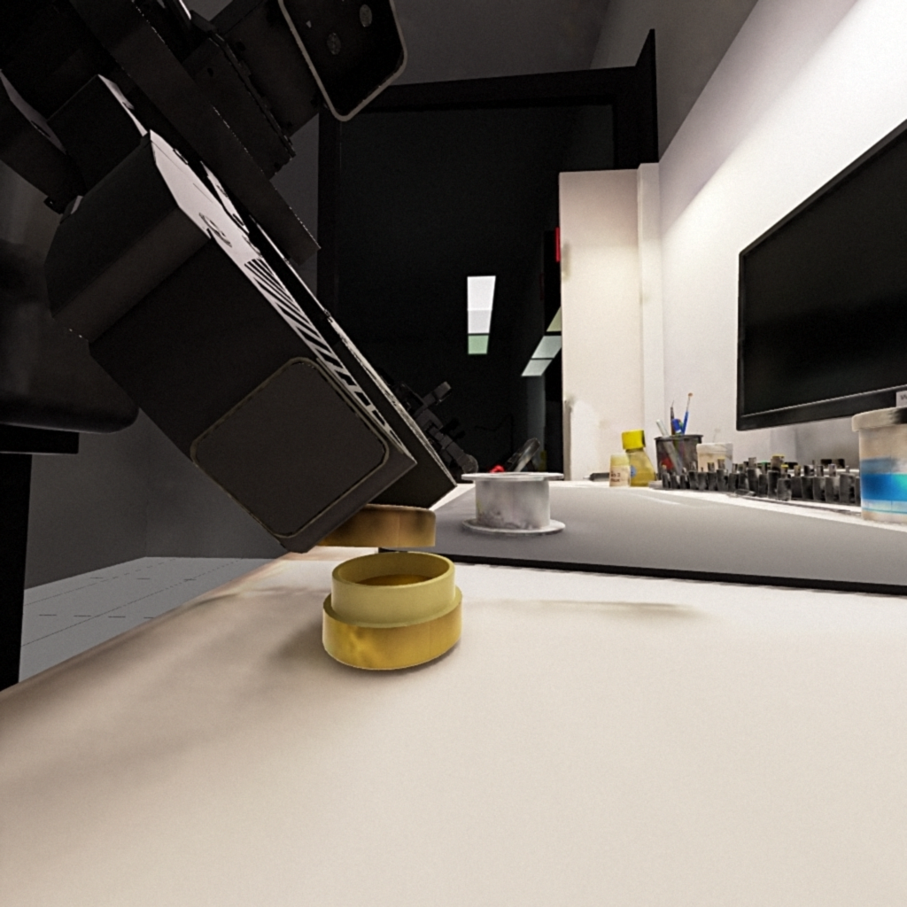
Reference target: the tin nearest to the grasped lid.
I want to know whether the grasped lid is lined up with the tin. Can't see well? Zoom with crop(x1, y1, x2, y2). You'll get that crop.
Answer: crop(220, 410, 510, 700)
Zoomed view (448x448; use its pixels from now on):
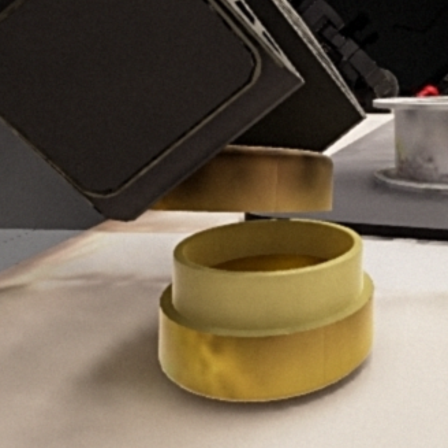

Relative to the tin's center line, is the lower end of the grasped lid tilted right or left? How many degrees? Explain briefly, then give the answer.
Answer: Lower end at [230, 207]
10 mm back along its center line: [235, 139]
If it were straight, that would be at [231, 139]
The difference has a component of 4.2 px right
At about 6.85 px/mm, that's 4.2 / 6.85 = 0.6 mm
Its rear end leans asin(0.6 / 10) = 3° that way, so its lower end points left
=> Left, 3°

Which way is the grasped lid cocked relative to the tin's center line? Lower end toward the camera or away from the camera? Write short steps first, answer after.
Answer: If it were straight, the grasped lid would be seen about 77° from end-on
It's seen about 88° from end-on
Its rear end leans 88 - 77 = 11° away from the camera, so its lower end points toward the camera
=> Toward

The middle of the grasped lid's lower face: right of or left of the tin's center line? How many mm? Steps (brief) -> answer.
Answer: Lower end at [230, 207], tin at [271, 241]
Gap along the axis ≈ 4.7 mm
Pushed straight on, it lands at [230, 239]
Its miss has a component of 41.1 px left
Scale that way ≈ 7.0 px/mm
Offset = 41.1 / 7.0 = 5.9 mm
=> Left, 5.9 mm

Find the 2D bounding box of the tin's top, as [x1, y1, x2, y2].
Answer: [173, 218, 362, 274]

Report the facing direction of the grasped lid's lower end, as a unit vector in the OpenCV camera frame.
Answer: [-0.02, 0.97, -0.23]

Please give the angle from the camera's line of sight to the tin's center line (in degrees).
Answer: 74°
